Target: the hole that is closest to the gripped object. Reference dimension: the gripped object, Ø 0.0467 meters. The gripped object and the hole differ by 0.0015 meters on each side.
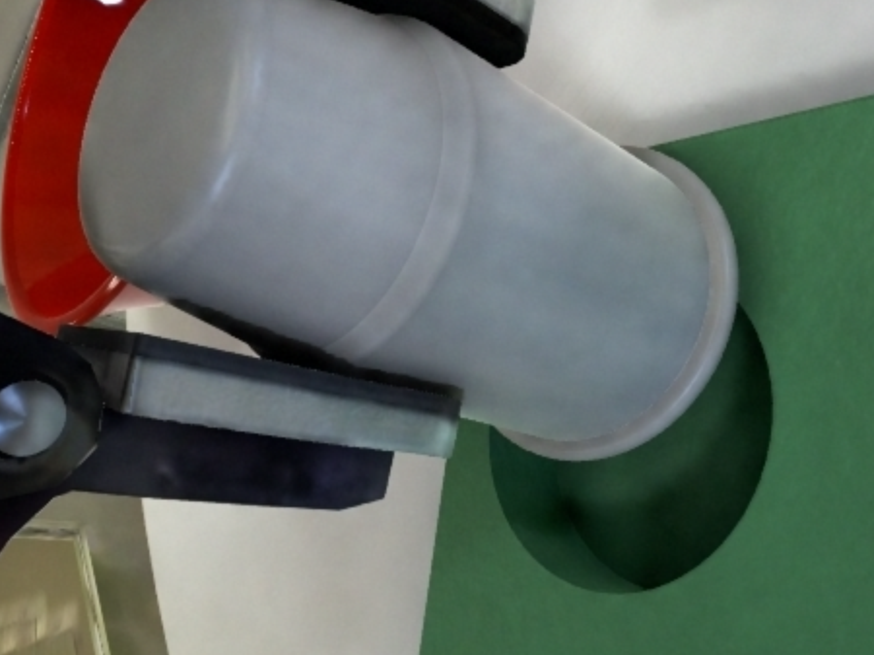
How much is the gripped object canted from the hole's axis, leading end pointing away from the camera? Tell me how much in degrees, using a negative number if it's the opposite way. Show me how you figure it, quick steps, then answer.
Leading end at (590,304)
50 mm back along its center line: (333,193)
If it were straight, that would be at (307,194)
The difference has a component of 23.0 px closer to the camera
At about 4.76 px/mm, that's 23.0 / 4.76 = 4.8 mm
Its rear end leans asin(4.8 / 50) = 6° that way, so its leading end points farther from the camera
So: +6

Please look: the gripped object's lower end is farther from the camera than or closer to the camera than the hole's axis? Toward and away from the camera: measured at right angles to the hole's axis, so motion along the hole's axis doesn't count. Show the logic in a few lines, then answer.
Leading end at (590,304), hole at (610,418)
Gap along the axis ≈ 4.4 mm
Pushed straight in, it lands at (608,311)
Its miss has a component of 35.4 px farther from the camera
Scale that way ≈ 5.32 px/mm
Offset = 35.4 / 5.32 = 6.7 mm
So: Farther

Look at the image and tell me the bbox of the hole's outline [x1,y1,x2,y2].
[489, 255, 772, 593]

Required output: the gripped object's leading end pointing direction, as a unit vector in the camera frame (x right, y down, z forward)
[0.66, 0.18, 0.73]
